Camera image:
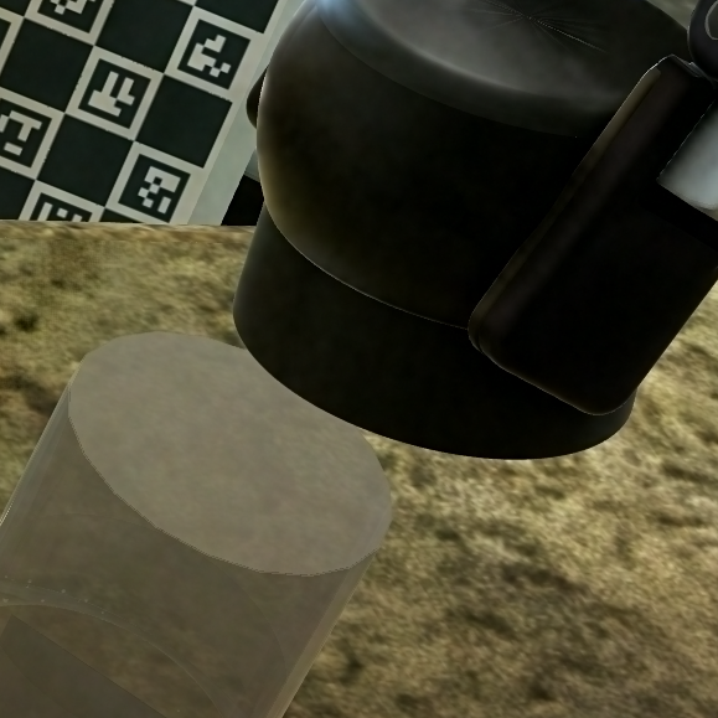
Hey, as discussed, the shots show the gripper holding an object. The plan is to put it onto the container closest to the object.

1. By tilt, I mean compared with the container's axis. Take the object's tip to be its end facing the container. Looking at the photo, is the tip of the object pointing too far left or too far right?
It's pointing too far right.
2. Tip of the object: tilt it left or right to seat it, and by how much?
Left by 12°
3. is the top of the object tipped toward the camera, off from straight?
no
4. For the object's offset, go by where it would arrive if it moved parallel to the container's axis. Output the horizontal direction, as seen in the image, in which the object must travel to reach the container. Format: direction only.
left
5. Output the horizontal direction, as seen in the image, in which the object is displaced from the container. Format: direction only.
right
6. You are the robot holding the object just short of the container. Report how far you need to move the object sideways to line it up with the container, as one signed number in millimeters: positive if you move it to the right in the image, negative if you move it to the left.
-15.1 mm
